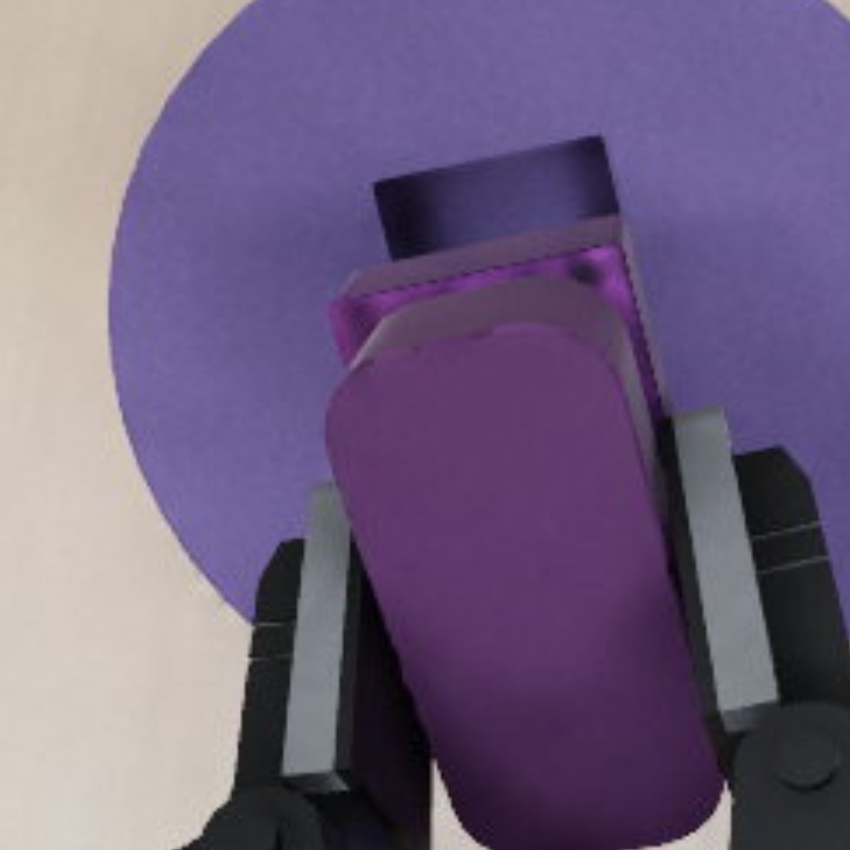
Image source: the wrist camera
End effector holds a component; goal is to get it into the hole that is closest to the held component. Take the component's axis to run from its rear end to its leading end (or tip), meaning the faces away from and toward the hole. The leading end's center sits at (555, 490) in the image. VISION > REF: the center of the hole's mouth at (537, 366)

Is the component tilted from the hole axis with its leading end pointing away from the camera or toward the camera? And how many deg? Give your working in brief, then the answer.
If it were straight, the component would be seen about 24° from end-on
It's seen about 25° from end-on
Its rear end leans 25 - 24 = 1° away from the camera, so its leading end points toward the camera
Final answer: 1 degree toward

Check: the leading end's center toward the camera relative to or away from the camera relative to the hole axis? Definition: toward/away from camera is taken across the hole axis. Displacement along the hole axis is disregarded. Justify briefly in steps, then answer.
Leading end at (555, 490), hole at (537, 366)
Gap along the axis ≈ 51.2 mm
Pushed straight in, it lands at (579, 355)
Its miss has a component of 20.3 px toward the camera
Scale that way ≈ 6.08 px/mm
Offset = 20.3 / 6.08 = 3.3 mm
Final answer: toward

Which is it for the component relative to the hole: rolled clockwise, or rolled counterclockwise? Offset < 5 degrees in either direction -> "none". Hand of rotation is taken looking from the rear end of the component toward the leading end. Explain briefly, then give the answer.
Across its leading end, its midline runs from (427, 514) to (686, 463)
Matched to the hole, that would run from (427, 513) to (686, 465)
So it's rolled about 1° counterclockwise
Final answer: none

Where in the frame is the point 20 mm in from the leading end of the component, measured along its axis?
(542, 568)

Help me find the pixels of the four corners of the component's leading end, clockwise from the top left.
(354, 269), (625, 208), (738, 683), (495, 725)

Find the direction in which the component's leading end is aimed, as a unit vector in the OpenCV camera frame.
[0.03, -0.21, 0.98]

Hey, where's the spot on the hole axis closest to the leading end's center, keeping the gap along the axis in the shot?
(499, 503)
